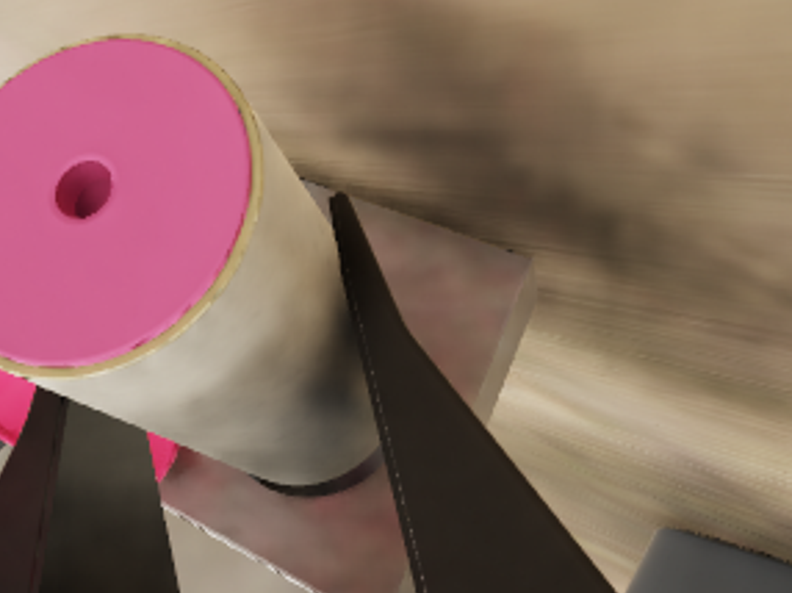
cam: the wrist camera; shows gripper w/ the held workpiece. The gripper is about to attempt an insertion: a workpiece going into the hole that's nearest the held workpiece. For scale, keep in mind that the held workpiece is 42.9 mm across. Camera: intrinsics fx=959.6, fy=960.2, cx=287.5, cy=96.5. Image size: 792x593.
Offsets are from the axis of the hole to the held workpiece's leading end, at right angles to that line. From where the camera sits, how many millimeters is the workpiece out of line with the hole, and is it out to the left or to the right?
3.4 mm, to the right

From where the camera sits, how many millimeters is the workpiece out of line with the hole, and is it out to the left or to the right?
3.4 mm, to the right

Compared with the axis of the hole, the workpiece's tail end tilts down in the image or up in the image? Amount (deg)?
6° down

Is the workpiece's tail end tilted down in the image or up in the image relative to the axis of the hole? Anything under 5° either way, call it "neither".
Down

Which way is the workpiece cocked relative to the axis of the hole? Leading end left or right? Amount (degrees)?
1° right

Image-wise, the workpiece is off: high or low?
Low
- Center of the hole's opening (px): (312, 391)
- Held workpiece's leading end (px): (301, 373)
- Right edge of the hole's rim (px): (411, 383)
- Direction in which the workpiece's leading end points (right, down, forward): [0.27, 0.46, 0.85]
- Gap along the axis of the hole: 24.2 mm
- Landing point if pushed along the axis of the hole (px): (327, 408)
